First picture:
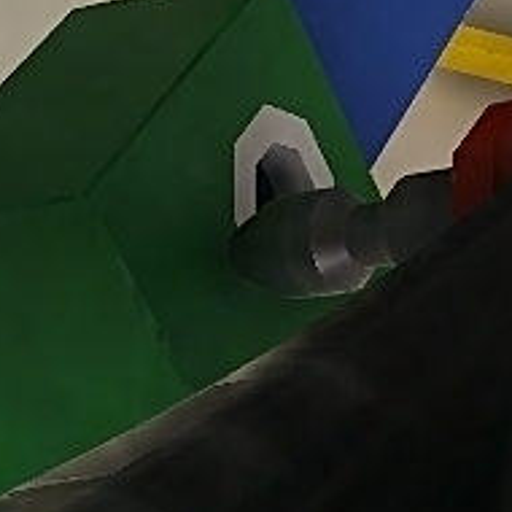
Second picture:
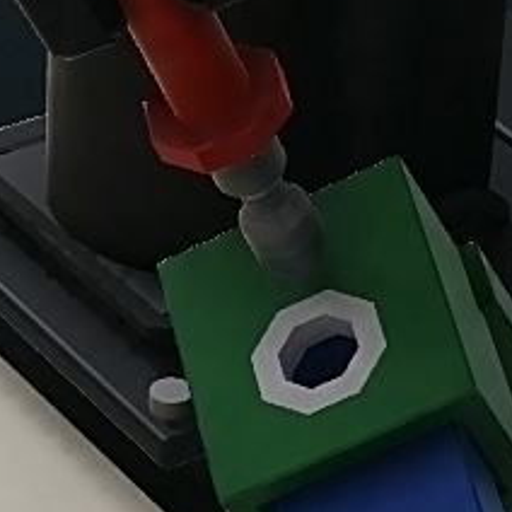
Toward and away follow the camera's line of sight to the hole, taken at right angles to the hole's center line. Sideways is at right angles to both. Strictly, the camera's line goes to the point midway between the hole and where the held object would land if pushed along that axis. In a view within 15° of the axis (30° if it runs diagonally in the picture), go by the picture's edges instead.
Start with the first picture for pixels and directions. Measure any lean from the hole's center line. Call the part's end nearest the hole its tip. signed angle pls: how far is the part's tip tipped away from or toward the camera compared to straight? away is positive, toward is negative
+6°

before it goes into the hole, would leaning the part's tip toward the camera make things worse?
no

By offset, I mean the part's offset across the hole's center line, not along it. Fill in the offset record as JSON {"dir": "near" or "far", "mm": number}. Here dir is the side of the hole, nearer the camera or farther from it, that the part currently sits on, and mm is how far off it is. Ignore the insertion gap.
{"dir": "near", "mm": 7.0}

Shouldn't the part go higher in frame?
Yes

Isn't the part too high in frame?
No
